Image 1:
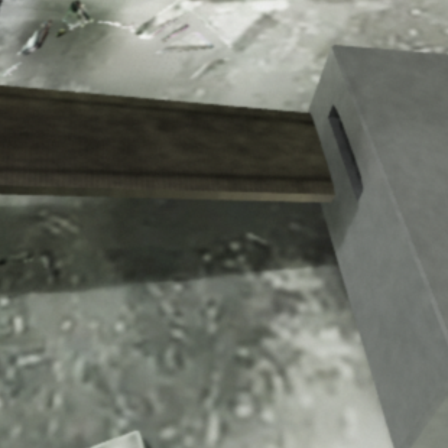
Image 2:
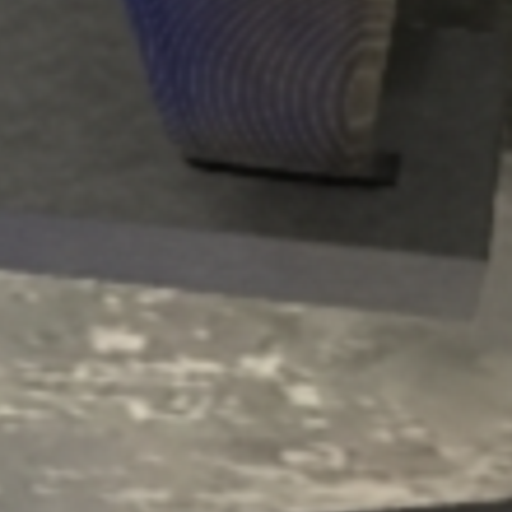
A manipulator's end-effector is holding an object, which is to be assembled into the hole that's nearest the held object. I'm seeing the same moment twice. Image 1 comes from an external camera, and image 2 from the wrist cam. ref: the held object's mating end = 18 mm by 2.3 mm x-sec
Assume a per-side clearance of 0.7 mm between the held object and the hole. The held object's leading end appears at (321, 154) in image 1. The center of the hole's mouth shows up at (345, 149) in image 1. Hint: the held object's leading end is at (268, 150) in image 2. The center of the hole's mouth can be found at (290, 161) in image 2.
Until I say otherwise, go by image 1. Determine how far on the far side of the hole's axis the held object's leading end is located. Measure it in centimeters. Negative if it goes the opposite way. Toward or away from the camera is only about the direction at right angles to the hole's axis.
-0.16
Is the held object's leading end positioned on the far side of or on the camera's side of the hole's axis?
camera's side
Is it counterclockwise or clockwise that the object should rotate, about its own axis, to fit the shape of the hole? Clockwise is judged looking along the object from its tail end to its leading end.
counterclockwise
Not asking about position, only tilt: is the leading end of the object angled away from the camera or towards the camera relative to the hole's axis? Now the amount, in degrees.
1° away
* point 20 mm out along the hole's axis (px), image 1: (221, 140)
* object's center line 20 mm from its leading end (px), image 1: (195, 146)
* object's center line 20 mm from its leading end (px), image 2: (263, 96)
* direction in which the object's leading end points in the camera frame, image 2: [-0.02, 0.26, 0.97]
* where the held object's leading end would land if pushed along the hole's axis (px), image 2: (268, 162)
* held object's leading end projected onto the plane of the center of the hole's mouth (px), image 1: (348, 156)
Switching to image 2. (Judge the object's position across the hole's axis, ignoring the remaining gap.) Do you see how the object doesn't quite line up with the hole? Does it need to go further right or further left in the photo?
It needs to go further right.
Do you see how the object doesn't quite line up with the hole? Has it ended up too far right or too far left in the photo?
It's ended up too far left.
